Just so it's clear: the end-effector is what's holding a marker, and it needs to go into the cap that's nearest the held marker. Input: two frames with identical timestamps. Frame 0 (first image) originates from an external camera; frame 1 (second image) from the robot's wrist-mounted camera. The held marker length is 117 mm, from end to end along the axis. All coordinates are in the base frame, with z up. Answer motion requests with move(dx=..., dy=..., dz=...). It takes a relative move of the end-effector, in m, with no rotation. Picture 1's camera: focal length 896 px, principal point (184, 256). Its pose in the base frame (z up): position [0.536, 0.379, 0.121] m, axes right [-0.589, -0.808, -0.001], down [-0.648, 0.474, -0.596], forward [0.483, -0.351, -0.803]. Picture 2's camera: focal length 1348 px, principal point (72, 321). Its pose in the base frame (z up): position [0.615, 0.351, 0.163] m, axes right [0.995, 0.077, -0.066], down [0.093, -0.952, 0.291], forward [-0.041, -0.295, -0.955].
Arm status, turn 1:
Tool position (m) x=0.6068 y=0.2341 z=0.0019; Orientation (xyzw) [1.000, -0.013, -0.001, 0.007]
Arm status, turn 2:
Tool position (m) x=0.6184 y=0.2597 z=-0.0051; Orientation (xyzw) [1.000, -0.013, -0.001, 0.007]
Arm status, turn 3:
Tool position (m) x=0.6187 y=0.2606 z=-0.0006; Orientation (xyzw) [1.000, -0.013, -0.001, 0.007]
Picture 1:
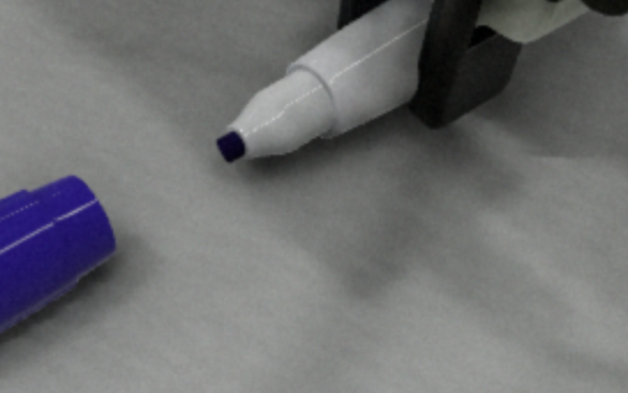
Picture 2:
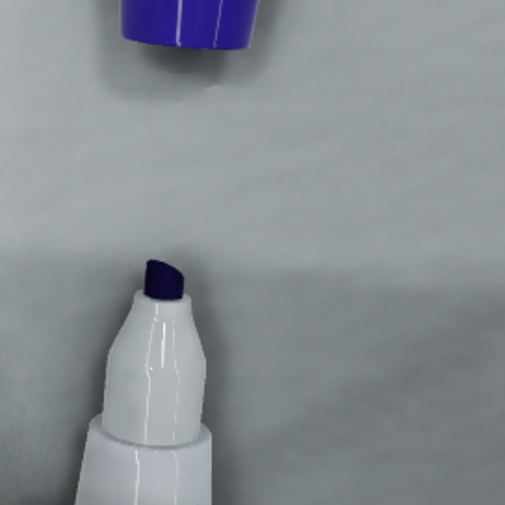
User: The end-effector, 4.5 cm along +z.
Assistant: move(dx=0.0000, dy=0.0000, dz=0.0450)
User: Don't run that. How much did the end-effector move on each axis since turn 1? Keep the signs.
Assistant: x=0.0119 y=0.0265 z=-0.0025
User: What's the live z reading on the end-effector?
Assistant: -0.0006 m
